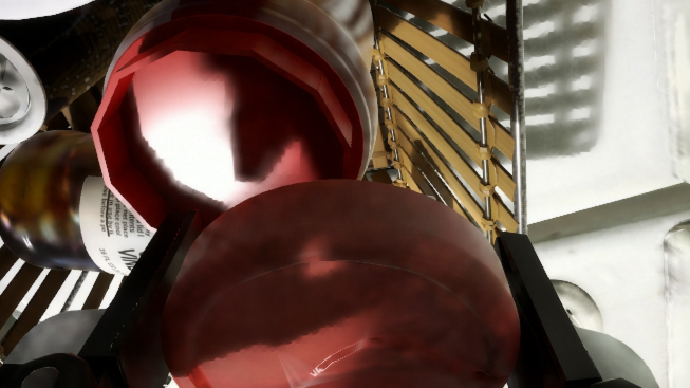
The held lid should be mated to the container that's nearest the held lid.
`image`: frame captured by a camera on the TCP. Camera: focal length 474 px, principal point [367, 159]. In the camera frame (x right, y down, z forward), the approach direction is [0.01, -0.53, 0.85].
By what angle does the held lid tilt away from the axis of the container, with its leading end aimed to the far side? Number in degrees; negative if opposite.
0
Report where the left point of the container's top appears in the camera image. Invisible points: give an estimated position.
[92, 136]
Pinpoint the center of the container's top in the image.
[224, 167]
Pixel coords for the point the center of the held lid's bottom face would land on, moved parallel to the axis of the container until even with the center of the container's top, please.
[349, 227]
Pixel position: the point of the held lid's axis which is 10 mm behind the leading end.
[342, 352]
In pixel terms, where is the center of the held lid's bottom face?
[343, 309]
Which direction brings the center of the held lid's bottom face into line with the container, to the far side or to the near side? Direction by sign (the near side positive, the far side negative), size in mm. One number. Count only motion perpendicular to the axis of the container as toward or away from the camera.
9.2
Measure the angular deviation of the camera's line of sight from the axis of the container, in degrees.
37
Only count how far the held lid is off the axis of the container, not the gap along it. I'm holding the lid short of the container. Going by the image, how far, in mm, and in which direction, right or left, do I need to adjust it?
32.0 mm, left
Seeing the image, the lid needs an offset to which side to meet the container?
The left
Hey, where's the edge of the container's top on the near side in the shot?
[242, 48]
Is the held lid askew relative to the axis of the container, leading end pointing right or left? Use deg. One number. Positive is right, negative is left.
-1
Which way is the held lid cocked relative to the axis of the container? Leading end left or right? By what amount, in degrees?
1° left
